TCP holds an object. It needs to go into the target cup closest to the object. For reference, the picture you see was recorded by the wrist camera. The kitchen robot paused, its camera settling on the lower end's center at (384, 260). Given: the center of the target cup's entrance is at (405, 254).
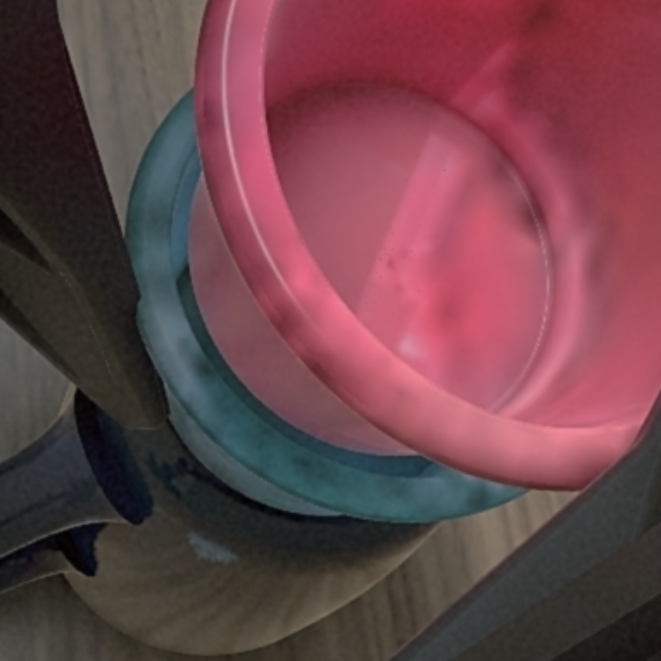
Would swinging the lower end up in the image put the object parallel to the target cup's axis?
no
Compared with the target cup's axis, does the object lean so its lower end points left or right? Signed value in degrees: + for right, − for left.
-4
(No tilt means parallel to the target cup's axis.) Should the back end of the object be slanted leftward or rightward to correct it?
It should be slanted leftward.
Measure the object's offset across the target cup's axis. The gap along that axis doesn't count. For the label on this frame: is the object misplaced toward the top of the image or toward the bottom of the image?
Bottom
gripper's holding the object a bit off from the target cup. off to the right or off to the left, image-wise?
to the left
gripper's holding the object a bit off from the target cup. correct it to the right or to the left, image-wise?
to the right
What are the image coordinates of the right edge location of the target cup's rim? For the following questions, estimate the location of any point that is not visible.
(605, 292)
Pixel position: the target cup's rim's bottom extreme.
(394, 477)
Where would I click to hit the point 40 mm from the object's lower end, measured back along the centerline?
(527, 155)
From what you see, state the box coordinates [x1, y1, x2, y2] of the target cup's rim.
[171, 58, 603, 474]
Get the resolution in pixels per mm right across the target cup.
6.7
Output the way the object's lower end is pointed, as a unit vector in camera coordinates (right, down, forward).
[-0.48, 0.26, 0.84]
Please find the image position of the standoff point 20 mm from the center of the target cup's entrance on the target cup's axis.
(456, 193)
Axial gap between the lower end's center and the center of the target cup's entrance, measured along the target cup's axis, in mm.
7 mm
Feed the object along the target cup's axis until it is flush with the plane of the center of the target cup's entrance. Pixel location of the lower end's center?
(370, 279)
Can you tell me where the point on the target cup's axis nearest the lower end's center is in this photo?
(420, 235)
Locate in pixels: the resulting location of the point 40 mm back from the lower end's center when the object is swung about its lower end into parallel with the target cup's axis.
(503, 114)
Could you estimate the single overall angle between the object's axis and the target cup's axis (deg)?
7°
